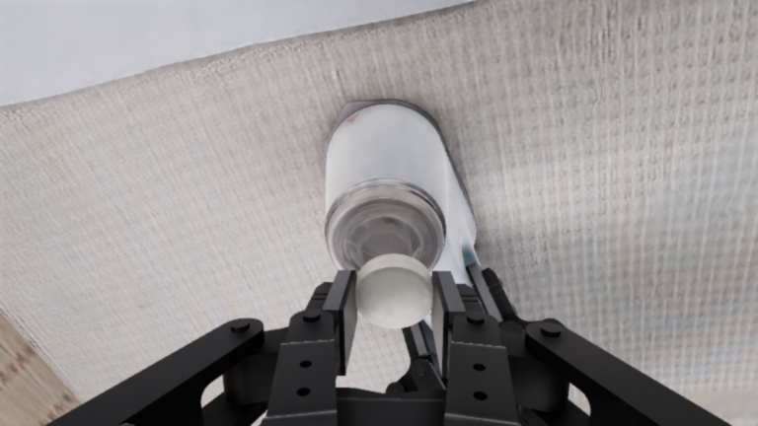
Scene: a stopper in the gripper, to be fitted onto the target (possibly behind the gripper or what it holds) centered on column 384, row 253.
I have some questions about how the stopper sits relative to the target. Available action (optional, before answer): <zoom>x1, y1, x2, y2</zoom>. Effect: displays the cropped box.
<zoom>340, 180, 480, 320</zoom>
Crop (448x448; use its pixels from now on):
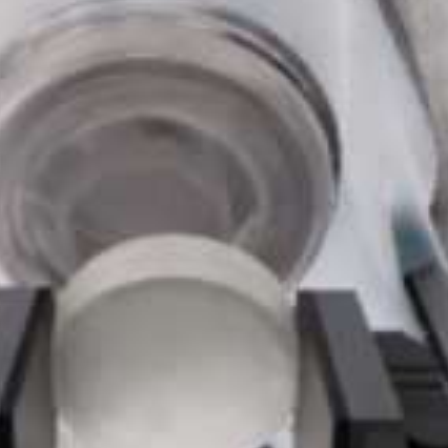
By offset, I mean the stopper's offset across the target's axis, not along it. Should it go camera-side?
Yes.
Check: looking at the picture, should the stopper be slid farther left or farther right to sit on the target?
Farther left
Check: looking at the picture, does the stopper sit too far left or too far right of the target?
Too far right
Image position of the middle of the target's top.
(144, 234)
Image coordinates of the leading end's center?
(174, 336)
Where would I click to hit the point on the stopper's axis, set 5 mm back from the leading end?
(174, 362)
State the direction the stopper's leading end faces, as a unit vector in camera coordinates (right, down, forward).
[0.03, -0.48, 0.88]
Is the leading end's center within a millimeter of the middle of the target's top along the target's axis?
No
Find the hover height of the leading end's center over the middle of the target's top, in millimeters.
18.4 mm
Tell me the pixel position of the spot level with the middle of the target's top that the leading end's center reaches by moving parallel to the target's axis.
(173, 249)
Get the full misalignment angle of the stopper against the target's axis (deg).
1°
